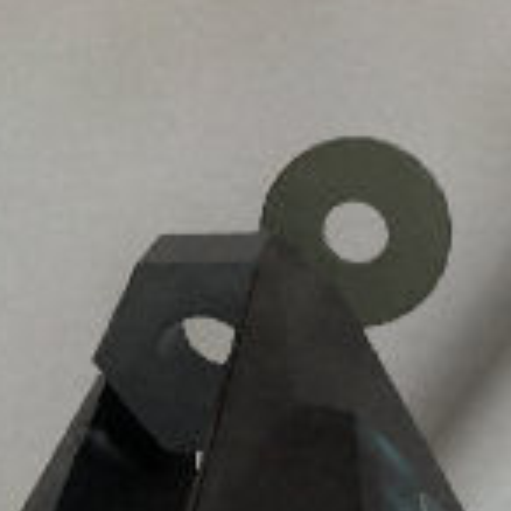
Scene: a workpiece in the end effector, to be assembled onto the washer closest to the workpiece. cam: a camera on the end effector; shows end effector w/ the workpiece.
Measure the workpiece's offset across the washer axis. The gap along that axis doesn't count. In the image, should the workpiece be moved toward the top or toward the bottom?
Top

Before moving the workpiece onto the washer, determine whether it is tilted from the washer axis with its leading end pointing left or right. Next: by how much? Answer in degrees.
2° right

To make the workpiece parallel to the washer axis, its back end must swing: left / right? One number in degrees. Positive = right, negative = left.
2

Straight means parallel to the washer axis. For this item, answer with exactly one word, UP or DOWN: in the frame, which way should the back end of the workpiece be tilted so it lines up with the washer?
UP

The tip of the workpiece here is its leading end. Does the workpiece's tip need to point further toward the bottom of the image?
Yes
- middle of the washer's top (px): [354, 234]
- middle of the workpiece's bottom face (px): [228, 321]
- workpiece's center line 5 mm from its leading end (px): [213, 347]
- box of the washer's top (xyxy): [259, 138, 449, 329]
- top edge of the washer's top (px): [354, 137]
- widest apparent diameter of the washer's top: 195 px
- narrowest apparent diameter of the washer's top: 188 px
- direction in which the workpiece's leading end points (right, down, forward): [0.16, -0.30, 0.94]
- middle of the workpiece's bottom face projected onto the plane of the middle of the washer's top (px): [251, 293]
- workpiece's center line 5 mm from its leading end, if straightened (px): [215, 337]
